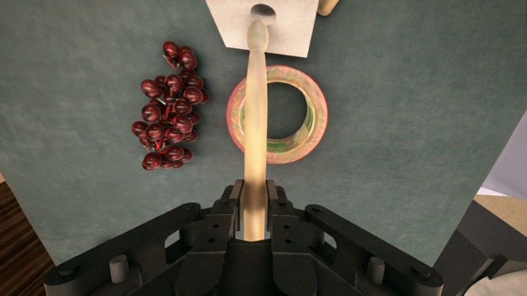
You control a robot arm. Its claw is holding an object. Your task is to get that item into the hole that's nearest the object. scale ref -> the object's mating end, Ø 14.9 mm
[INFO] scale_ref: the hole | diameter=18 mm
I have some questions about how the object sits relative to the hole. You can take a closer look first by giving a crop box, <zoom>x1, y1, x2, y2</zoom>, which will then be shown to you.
<zoom>210, 0, 320, 110</zoom>
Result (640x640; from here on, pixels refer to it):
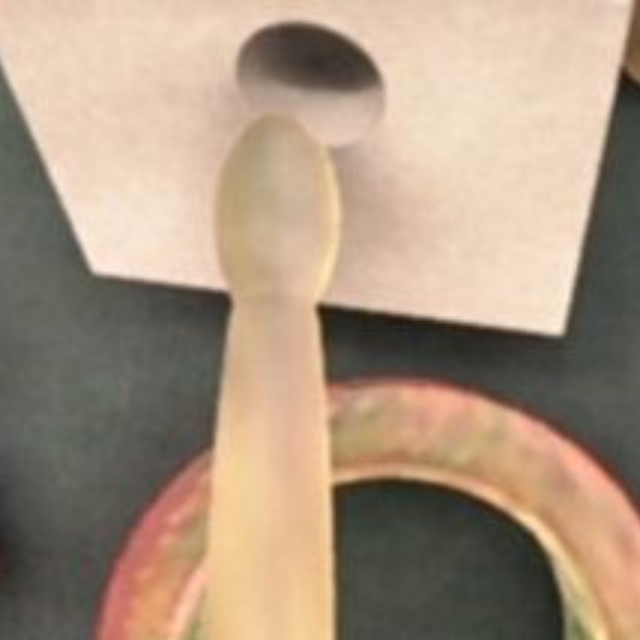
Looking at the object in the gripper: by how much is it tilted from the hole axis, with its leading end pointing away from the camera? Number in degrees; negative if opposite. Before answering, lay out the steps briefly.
If it were straight, the object would be seen about 52° from end-on
It's seen about 66° from end-on
Its tail end leans 66 - 52 = 14° away from the camera, so its leading end points towards the camera
Final answer: -14
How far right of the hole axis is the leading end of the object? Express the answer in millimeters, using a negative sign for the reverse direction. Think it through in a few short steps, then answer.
Leading end at (277, 114), hole at (310, 87)
Gap along the axis ≈ 4.6 mm
Pushed straight in, it lands at (285, 79)
Its miss has a component of 26.5 px left
Scale that way ≈ 8.7 px/mm
Offset = 26.5 / 8.7 = 3.0 mm
Final answer: -3.0
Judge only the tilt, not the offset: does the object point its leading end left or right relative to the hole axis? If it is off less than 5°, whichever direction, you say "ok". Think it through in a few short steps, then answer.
Leading end at (277, 114)
50 mm back along its center line: (269, 557)
If it were straight, that would be at (186, 519)
The difference has a component of 92.2 px right
At about 8.57 px/mm, that's 92.2 / 8.57 = 10.8 mm
Its tail end leans asin(10.8 / 50) = 12° that way, so its leading end points left
Final answer: Left
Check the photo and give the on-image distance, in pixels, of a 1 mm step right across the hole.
8.7
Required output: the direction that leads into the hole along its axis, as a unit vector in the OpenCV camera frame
[0.20, -0.97, 0.11]
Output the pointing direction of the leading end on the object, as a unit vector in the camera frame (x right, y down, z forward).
[0.02, -0.99, -0.17]
